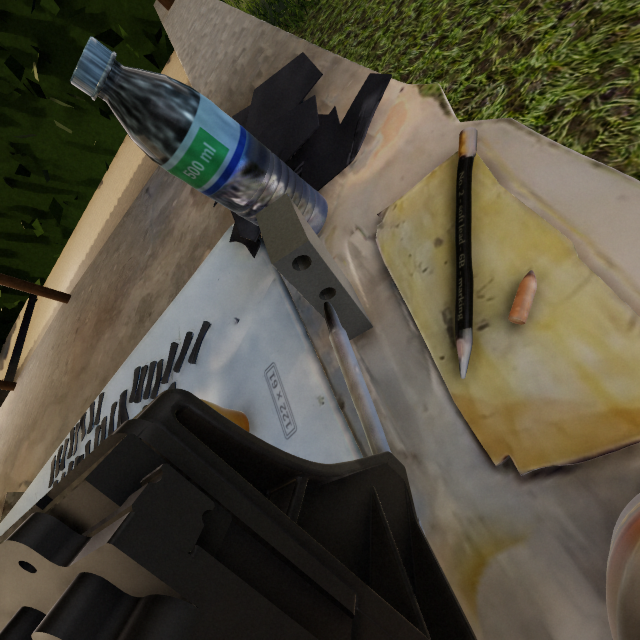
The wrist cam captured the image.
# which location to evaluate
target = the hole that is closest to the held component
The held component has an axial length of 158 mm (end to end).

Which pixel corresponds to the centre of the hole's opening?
x=327, y=293
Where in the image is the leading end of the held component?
x=326, y=302
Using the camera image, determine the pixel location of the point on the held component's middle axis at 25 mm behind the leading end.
x=338, y=336
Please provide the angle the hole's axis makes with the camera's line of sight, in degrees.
49°
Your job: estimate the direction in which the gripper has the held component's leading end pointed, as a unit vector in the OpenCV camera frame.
[-0.26, -0.80, 0.54]
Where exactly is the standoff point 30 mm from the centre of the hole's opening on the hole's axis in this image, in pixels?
x=343, y=330
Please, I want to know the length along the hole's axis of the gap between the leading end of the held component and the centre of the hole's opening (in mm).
8.4 mm
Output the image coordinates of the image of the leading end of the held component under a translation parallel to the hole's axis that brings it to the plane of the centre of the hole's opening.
x=322, y=293
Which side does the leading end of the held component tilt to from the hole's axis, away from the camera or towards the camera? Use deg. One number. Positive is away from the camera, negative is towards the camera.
-4
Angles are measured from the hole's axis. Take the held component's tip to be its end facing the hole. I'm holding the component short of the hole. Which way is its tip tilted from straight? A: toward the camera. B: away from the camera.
A
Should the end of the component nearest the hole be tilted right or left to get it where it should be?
left
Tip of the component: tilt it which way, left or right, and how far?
3° to the left
